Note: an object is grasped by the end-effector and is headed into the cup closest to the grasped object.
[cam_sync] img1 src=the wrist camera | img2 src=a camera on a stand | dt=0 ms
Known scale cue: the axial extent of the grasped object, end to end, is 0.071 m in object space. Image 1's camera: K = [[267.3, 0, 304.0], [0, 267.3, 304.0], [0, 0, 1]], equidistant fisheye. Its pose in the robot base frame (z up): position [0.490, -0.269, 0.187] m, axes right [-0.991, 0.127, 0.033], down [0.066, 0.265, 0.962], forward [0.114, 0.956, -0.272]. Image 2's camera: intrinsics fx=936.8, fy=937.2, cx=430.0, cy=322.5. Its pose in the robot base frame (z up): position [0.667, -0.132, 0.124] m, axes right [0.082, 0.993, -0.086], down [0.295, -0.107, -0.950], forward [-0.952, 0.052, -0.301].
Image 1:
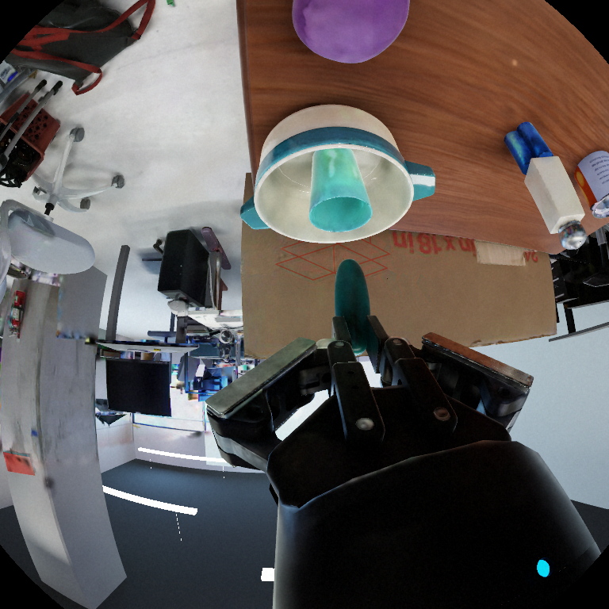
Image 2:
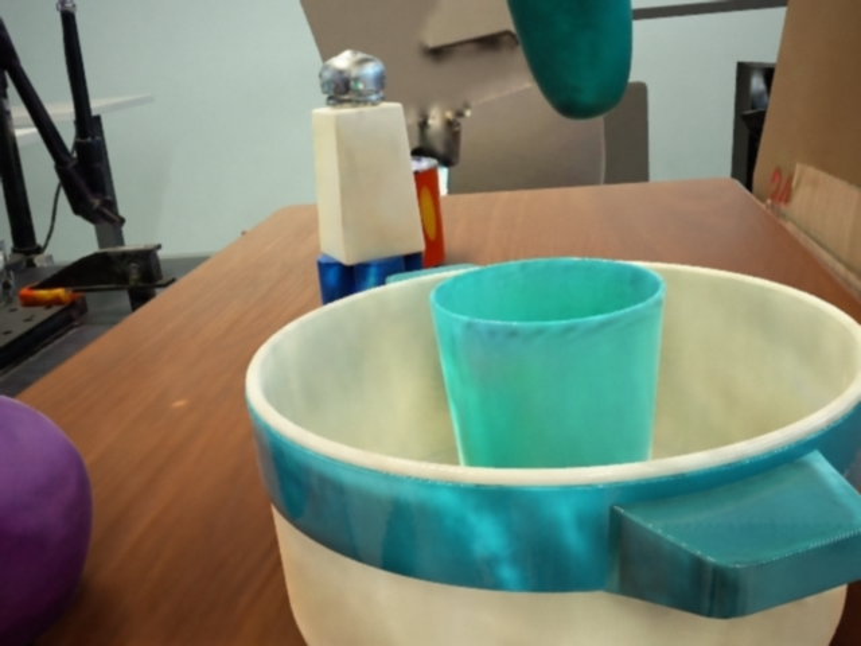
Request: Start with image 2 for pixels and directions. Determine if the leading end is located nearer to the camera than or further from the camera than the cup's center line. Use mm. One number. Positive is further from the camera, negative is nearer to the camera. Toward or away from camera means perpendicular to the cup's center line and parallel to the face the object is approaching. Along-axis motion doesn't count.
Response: 5

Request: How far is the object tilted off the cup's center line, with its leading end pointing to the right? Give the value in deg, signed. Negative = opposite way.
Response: 9

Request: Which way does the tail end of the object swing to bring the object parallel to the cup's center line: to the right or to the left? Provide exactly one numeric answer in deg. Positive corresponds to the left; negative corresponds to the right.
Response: -9

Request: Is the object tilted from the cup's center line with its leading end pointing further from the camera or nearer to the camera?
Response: further

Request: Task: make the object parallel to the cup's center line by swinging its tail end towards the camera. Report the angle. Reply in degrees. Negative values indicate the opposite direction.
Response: -4

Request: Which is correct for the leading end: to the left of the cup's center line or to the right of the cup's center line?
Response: right

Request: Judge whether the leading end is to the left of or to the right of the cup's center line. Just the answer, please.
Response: right
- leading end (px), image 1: [348, 261]
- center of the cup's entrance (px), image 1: [340, 215]
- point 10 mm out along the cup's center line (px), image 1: [342, 226]
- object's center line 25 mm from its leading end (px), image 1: [350, 291]
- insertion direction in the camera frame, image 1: [-0.03, -0.96, 0.27]
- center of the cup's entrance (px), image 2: [545, 287]
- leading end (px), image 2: [592, 117]
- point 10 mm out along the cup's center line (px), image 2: [542, 240]
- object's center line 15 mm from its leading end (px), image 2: [577, 42]
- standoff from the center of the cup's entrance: 33 mm
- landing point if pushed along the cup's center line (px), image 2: [597, 277]
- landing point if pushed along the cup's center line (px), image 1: [344, 223]

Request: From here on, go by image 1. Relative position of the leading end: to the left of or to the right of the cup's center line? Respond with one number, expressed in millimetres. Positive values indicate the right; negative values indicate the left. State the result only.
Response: 2

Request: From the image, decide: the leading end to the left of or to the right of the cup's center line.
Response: right
